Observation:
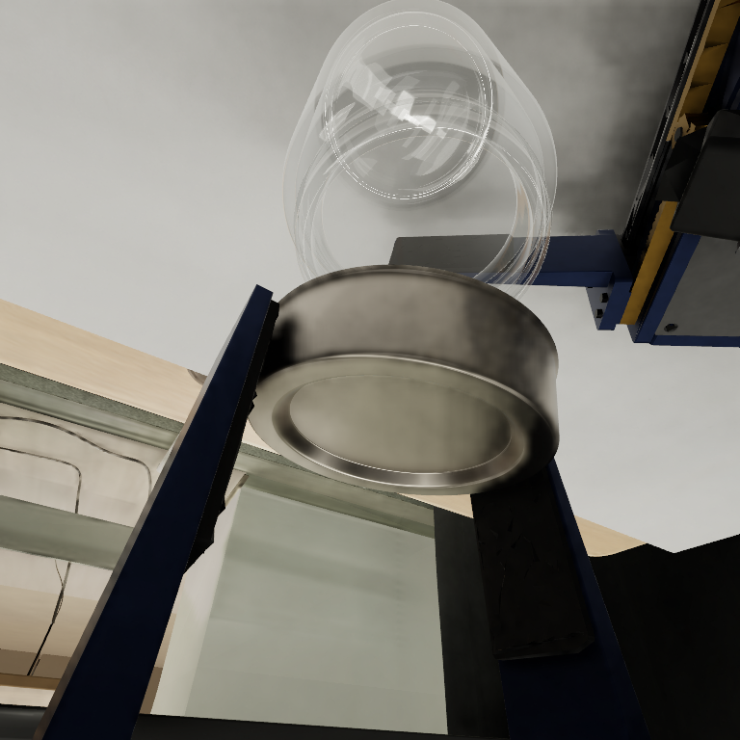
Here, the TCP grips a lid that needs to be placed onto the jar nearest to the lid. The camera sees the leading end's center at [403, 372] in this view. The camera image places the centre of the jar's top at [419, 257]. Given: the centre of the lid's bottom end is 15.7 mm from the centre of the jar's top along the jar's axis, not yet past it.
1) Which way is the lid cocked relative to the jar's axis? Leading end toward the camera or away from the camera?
Toward
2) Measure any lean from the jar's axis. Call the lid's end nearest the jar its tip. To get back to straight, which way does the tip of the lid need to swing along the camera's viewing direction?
Away from the camera
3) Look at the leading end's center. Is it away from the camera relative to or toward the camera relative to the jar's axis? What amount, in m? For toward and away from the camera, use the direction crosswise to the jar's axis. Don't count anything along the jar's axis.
Away, 0.024 m
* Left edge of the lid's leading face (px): [270, 364]
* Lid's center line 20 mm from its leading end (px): [394, 442]
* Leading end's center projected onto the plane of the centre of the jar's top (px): [402, 331]
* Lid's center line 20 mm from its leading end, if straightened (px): [405, 437]
